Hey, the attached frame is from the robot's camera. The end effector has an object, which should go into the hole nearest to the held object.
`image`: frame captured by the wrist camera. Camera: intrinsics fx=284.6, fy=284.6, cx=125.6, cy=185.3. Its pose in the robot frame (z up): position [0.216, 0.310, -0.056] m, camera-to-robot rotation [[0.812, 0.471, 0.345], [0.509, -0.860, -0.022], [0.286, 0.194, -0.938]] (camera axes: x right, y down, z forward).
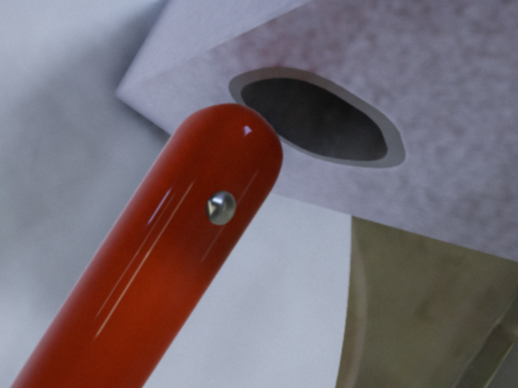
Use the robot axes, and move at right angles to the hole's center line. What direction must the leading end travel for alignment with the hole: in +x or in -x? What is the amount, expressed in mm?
7.3 mm +x
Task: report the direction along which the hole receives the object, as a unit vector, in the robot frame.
[0.00, 1.00, 0.00]
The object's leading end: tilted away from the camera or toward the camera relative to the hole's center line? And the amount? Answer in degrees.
7 degrees away
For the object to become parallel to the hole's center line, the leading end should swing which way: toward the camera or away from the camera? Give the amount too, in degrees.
7 degrees toward
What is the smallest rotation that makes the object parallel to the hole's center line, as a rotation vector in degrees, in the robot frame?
[4, 0, 6]
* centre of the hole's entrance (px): (307, 123)
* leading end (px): (250, 116)
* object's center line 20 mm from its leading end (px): (184, 217)
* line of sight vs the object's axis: 62 degrees
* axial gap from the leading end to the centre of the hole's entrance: 3.3 mm
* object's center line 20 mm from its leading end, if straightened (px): (188, 220)
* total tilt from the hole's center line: 7 degrees
